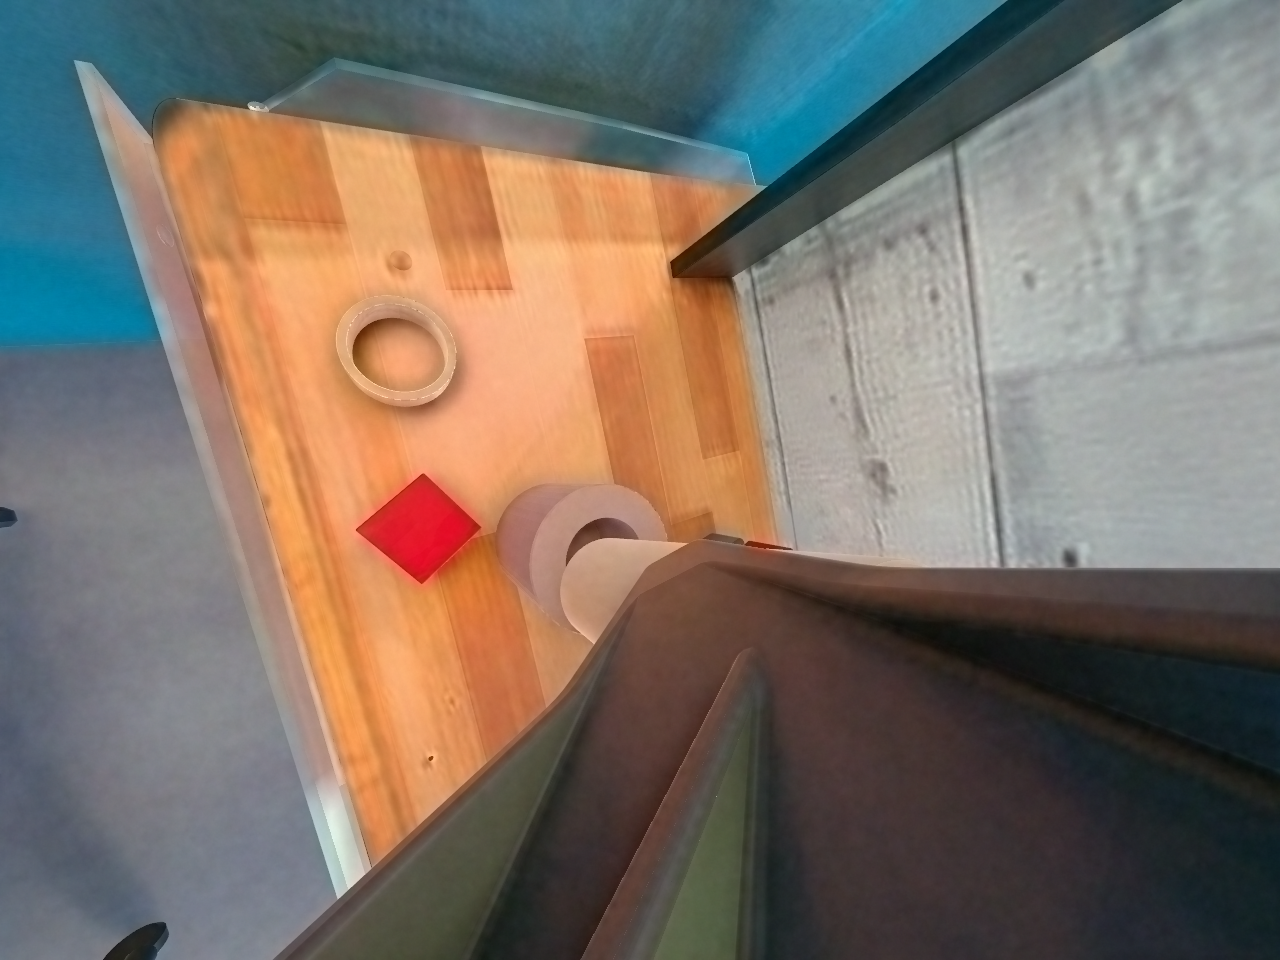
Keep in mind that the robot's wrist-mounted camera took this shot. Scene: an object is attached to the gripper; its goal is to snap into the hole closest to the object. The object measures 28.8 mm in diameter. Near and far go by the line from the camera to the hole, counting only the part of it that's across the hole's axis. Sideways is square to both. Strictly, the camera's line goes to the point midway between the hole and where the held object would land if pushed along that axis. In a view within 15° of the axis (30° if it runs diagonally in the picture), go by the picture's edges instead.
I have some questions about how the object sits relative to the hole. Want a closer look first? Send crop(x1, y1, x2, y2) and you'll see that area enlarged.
crop(460, 440, 720, 700)
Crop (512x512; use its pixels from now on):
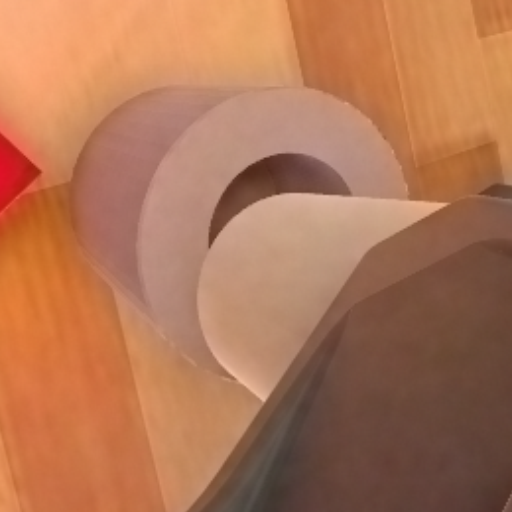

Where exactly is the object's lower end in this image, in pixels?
(291, 290)

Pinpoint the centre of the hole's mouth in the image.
(287, 234)

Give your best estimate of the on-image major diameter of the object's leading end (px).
200

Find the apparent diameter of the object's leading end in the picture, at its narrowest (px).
179

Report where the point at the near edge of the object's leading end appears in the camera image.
(205, 252)

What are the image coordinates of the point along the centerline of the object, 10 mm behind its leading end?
(315, 299)

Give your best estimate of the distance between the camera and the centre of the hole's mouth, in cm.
14.9 cm

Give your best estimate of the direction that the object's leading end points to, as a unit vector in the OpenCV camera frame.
[-0.41, 0.10, 0.91]

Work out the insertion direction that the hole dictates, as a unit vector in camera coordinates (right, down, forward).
[-0.48, 0.00, 0.87]

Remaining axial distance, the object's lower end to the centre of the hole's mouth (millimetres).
23 mm

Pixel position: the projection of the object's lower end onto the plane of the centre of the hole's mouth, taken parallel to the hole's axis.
(236, 261)

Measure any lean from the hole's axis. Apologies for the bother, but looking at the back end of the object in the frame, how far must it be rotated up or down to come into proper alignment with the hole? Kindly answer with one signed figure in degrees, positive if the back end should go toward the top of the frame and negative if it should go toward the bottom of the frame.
-3°

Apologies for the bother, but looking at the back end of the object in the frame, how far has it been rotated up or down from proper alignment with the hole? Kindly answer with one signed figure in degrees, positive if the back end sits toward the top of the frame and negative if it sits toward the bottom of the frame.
+3°

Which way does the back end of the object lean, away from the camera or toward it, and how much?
Toward the camera, 7 degrees.

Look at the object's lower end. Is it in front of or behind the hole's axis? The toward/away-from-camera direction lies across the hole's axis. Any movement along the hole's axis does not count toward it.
in front

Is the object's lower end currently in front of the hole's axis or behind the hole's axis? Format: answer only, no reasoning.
in front

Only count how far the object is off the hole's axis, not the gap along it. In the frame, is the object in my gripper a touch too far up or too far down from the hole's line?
down

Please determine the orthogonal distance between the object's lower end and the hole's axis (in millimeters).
10
